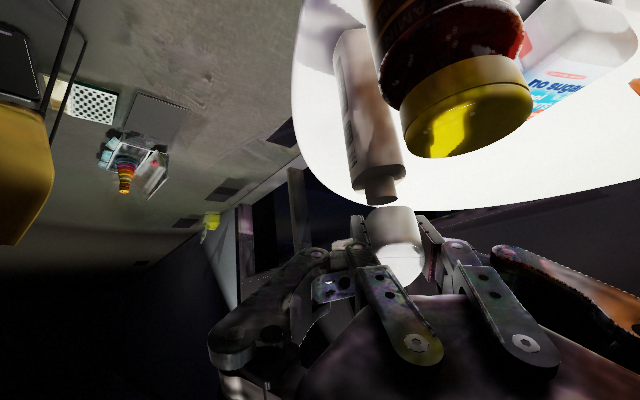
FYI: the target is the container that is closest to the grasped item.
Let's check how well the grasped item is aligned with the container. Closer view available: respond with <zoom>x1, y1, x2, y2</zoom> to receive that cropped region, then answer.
<zoom>340, 160, 450, 270</zoom>
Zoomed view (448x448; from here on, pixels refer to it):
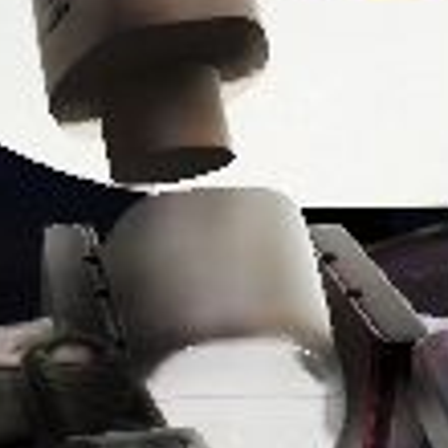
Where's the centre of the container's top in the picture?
(173, 167)
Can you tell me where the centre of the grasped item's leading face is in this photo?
(196, 296)
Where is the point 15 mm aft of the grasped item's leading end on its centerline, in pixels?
(214, 387)
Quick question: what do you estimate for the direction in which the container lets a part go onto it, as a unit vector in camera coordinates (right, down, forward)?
[-0.12, -0.94, 0.31]
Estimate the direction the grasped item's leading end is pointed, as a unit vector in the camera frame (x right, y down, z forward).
[0.01, -0.71, 0.70]
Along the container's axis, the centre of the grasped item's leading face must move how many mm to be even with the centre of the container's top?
18.6 mm
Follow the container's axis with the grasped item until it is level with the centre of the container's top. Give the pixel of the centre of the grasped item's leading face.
(171, 171)
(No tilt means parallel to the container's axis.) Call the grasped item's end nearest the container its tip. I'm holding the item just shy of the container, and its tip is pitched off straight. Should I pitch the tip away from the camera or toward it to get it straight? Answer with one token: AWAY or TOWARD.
TOWARD
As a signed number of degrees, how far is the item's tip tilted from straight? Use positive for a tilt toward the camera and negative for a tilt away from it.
-27.4°
